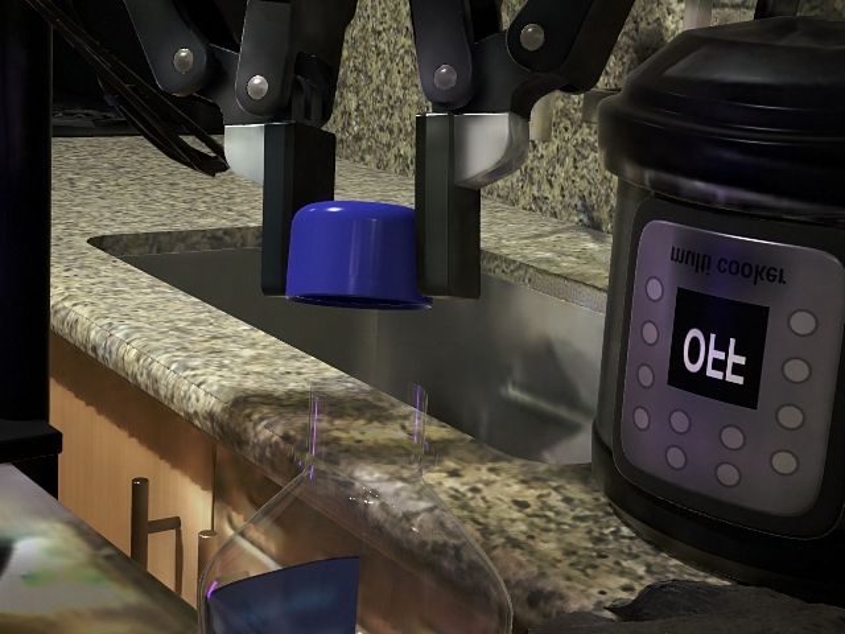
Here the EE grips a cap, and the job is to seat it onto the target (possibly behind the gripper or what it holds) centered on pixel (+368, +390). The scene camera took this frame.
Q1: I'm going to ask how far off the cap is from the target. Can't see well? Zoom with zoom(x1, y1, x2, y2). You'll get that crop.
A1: zoom(210, 170, 500, 460)
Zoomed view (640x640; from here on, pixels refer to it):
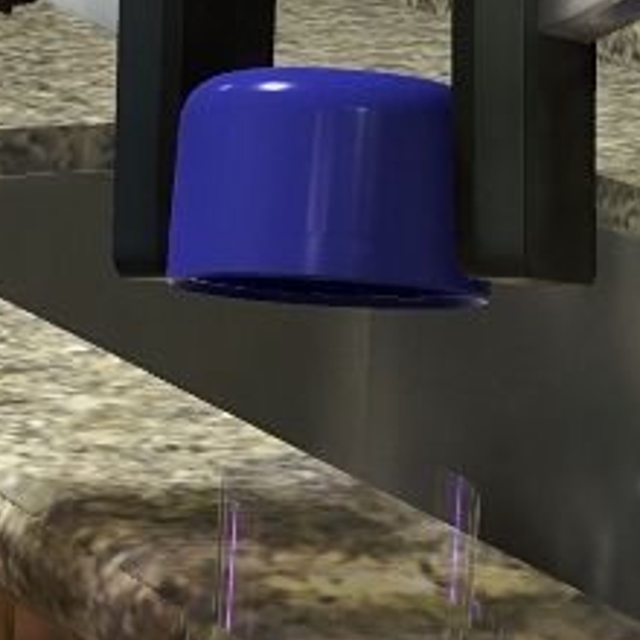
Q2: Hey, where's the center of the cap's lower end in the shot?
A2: [329, 294]
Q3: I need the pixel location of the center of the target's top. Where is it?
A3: [350, 487]
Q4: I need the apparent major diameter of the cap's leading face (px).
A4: 324
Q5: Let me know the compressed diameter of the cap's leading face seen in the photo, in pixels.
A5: 27
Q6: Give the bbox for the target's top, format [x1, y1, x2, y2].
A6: [220, 450, 478, 528]
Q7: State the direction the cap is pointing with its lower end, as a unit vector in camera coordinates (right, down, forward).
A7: [-0.05, 1.00, -0.07]
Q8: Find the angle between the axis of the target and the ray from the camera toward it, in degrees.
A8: 72.9
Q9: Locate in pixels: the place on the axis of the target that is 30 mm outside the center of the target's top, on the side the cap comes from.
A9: [368, 185]
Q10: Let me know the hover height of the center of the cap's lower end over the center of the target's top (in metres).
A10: 0.0192
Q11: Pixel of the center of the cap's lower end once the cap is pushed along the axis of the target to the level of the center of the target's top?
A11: [318, 485]
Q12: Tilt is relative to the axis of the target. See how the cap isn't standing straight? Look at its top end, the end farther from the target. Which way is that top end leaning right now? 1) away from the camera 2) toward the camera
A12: 1
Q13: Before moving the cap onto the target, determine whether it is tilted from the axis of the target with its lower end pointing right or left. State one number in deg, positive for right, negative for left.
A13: 0.0
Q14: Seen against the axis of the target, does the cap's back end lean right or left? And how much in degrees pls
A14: 0.0°
